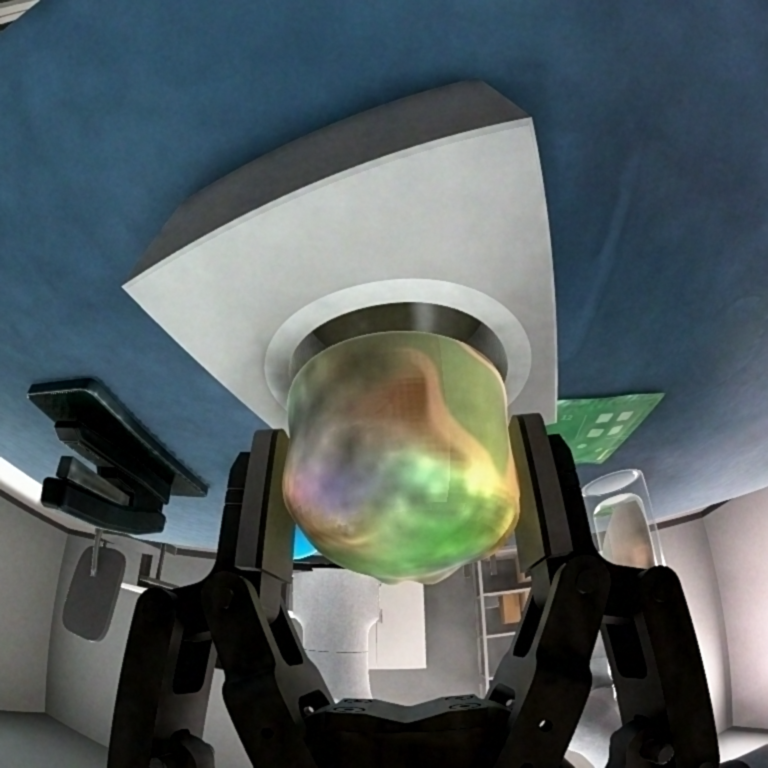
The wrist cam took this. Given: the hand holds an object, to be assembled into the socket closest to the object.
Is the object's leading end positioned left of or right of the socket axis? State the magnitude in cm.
0.09 cm left
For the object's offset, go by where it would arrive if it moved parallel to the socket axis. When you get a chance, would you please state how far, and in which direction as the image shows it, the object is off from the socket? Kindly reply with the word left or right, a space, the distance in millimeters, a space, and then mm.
left 0.9 mm
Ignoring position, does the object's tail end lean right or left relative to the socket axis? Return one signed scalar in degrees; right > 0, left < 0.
0
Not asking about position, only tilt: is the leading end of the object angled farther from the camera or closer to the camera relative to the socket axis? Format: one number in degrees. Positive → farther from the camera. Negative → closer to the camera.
+1
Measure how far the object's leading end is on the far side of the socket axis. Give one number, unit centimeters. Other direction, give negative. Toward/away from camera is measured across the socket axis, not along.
+0.45
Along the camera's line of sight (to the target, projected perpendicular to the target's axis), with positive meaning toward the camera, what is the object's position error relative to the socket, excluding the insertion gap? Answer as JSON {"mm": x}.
{"mm": -4.5}
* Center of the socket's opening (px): (398, 383)
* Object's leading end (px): (396, 399)
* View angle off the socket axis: 53°
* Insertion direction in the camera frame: [-0.01, -0.80, 0.60]
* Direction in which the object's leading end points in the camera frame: [-0.02, -0.79, 0.61]
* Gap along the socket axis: 0.26 cm
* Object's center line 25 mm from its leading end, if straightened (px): (398, 479)
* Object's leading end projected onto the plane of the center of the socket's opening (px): (395, 392)
